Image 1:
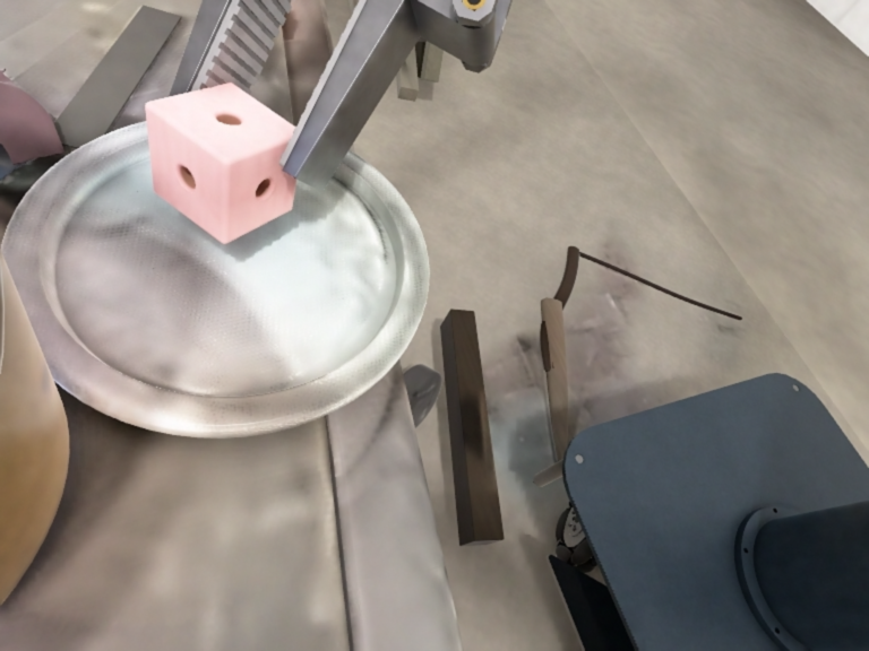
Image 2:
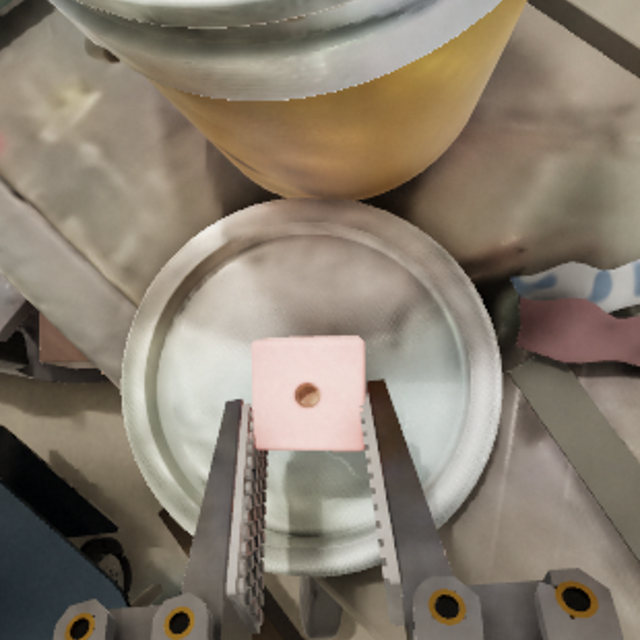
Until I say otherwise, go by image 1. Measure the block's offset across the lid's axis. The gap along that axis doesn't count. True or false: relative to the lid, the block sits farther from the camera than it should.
True
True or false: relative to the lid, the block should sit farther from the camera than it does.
False
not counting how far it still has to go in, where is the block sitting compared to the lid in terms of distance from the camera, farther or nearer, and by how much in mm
farther, 6 mm
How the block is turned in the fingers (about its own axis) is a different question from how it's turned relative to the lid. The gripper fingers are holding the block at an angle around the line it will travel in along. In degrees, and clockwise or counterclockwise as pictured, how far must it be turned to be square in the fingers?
7.7 degrees, counterclockwise
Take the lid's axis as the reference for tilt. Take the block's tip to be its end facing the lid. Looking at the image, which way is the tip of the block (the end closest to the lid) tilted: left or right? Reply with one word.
left
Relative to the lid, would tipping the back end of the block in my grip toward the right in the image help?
No
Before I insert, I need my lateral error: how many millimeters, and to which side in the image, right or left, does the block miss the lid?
4 mm, left
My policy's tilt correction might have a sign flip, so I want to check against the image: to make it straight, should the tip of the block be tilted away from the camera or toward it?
The tip should be tilted away from the camera.
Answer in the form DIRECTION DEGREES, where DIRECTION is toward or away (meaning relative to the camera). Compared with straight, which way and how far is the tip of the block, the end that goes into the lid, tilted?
toward 7.6
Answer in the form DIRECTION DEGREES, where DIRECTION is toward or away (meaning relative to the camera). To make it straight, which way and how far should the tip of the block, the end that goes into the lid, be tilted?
away 7.6
